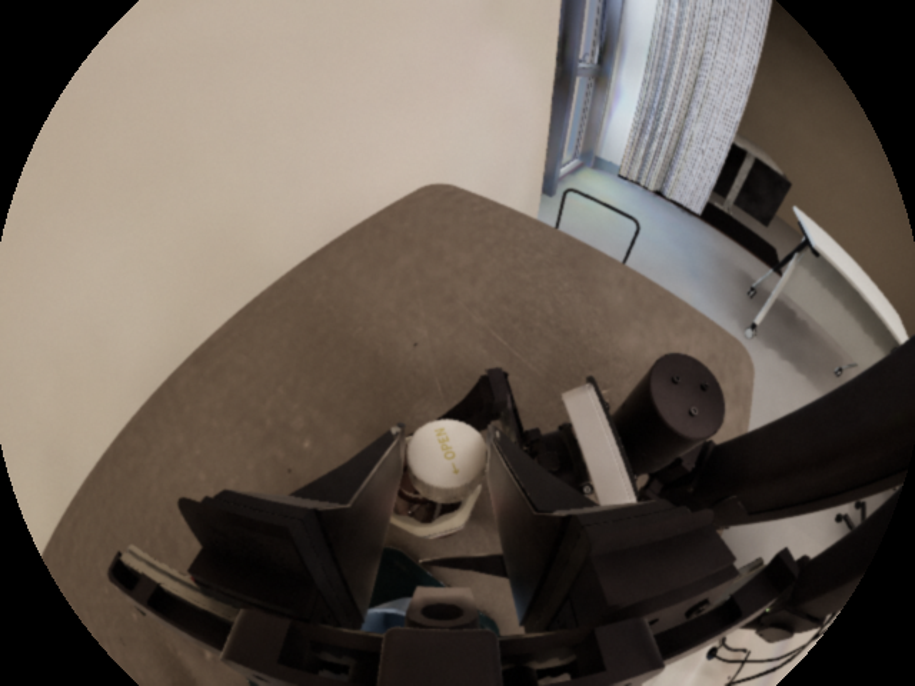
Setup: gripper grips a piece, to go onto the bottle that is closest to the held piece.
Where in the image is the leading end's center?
[446, 469]
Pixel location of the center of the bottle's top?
[418, 467]
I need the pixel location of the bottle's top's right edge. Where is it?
[446, 467]
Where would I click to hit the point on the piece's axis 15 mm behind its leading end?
[446, 451]
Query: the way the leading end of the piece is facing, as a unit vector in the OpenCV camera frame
[-0.03, 0.75, 0.66]
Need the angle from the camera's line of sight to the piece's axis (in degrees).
26°
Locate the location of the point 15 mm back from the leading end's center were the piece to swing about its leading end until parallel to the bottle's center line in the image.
[446, 460]
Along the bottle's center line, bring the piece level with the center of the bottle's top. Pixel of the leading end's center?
[447, 474]
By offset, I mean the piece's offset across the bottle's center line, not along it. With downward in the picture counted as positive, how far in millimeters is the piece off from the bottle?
+3 mm
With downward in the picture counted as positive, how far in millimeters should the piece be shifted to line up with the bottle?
-3 mm
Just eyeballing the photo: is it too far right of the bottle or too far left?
It's too far right.
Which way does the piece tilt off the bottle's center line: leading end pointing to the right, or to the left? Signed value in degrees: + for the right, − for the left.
-1
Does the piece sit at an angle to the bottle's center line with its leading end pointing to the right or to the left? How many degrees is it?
Left, 1°
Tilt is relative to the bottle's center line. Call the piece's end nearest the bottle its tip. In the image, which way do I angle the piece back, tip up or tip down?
Tip up
